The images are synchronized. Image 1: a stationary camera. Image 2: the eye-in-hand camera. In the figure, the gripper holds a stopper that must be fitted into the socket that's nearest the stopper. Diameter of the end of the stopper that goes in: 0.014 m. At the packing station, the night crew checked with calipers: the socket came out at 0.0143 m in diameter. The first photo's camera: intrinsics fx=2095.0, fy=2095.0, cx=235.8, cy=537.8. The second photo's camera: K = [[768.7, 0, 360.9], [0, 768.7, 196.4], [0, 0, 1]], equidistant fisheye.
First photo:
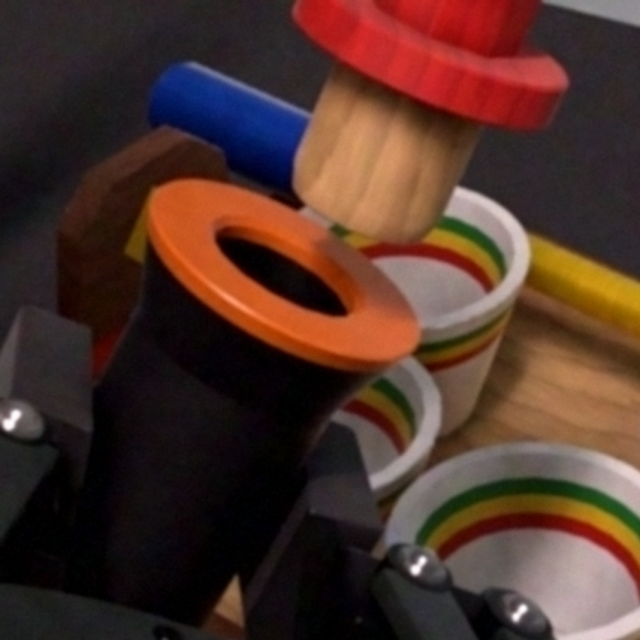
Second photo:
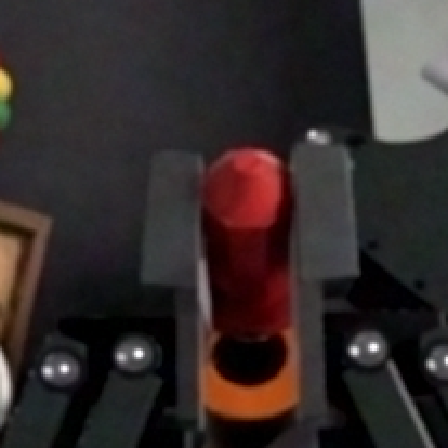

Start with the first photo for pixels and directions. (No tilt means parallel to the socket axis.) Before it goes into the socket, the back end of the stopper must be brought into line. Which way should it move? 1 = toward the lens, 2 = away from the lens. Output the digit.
1
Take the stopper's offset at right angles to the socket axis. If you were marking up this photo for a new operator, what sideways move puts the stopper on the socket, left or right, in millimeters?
Left, 3 mm
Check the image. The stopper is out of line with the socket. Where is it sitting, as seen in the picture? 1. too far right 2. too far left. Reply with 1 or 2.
1
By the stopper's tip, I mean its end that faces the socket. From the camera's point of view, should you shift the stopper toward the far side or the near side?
The far side
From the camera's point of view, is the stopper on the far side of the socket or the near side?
The near side
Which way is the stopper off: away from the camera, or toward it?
toward
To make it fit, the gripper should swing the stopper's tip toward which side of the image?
Left
